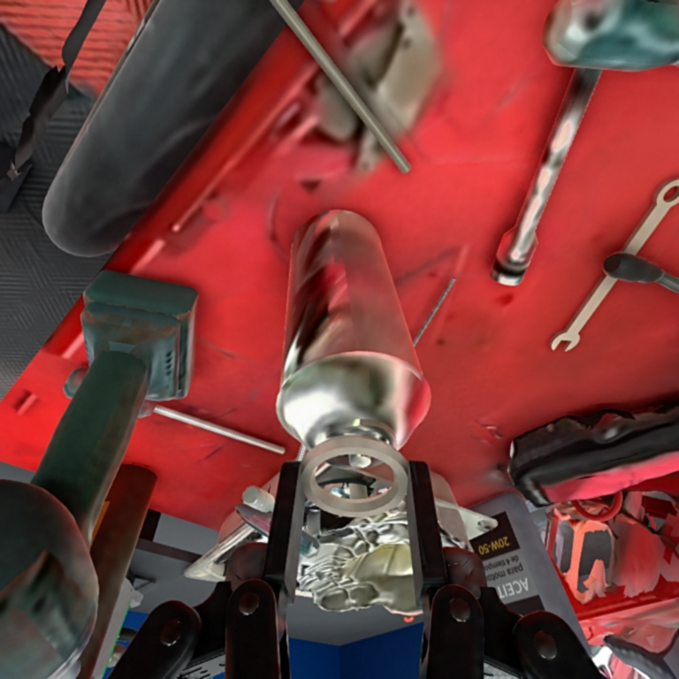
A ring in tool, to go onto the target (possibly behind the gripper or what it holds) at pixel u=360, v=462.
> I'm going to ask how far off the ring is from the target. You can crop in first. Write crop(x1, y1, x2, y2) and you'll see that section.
crop(270, 400, 420, 550)
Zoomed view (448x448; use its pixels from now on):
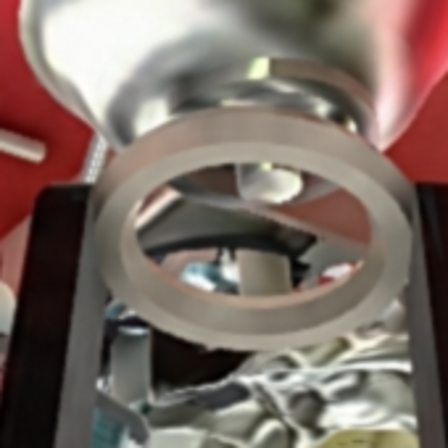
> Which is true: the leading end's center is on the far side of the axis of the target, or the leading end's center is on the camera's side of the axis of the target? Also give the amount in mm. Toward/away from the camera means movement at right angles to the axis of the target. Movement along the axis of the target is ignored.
0.2 mm to the far side
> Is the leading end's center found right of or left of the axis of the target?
Left
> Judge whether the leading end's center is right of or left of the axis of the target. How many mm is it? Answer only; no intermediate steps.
2.5 mm left
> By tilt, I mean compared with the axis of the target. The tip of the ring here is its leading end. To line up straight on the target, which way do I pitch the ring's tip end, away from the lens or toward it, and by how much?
Toward the lens, 9.5°
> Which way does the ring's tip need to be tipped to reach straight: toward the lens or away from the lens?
Toward the lens, by 9.5°.
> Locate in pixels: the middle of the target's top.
[269, 187]
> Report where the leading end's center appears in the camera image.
[253, 215]
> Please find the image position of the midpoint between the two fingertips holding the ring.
[253, 216]
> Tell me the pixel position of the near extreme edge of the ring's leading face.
[242, 99]
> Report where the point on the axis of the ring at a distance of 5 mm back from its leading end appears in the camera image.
[252, 250]
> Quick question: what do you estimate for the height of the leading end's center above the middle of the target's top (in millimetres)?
3.6
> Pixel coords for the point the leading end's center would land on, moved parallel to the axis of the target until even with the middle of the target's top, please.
[250, 189]
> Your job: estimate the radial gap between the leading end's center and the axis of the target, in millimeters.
2.5
